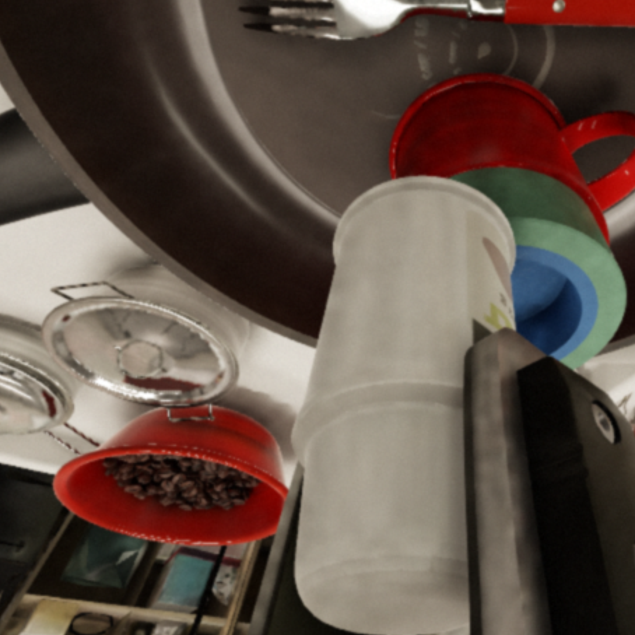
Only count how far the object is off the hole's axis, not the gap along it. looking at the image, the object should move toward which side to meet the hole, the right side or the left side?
the right side

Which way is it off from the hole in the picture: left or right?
Left

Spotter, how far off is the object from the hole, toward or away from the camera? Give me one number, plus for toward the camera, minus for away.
+28 mm

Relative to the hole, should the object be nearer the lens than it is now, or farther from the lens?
Farther
